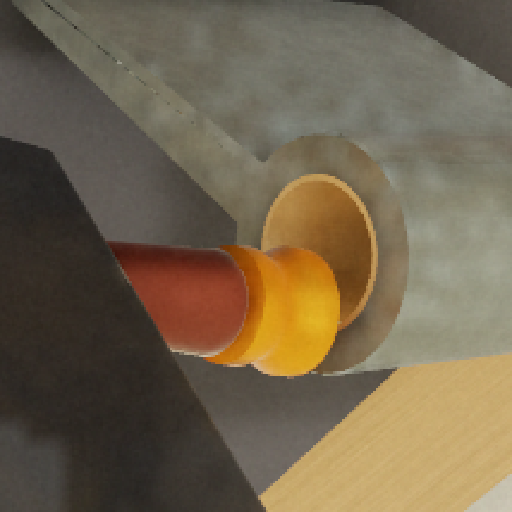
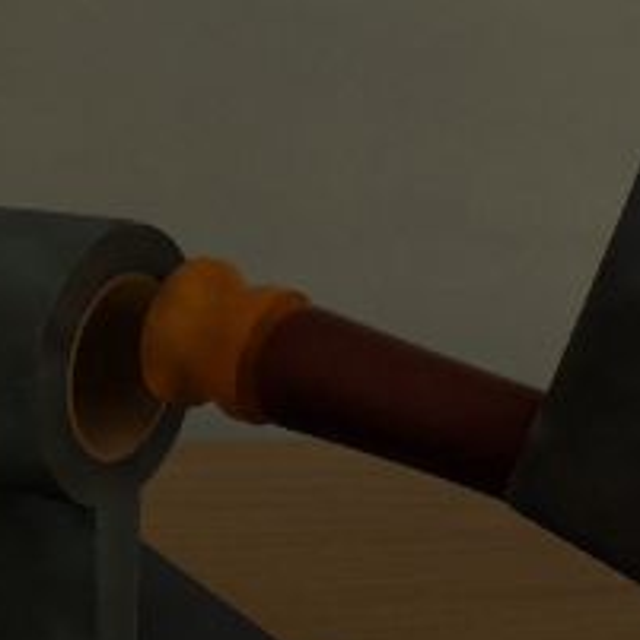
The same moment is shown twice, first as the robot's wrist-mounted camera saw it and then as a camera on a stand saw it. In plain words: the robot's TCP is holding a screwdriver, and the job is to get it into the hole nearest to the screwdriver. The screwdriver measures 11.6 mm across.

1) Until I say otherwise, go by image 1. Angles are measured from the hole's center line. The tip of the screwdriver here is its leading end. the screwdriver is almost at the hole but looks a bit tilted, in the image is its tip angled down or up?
its tip is angled down.
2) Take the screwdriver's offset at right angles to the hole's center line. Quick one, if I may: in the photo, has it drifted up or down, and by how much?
Down, 5 mm
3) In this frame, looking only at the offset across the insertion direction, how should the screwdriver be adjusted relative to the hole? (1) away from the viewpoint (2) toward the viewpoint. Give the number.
2
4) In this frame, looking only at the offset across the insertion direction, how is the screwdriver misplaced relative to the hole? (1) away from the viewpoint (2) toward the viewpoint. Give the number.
1
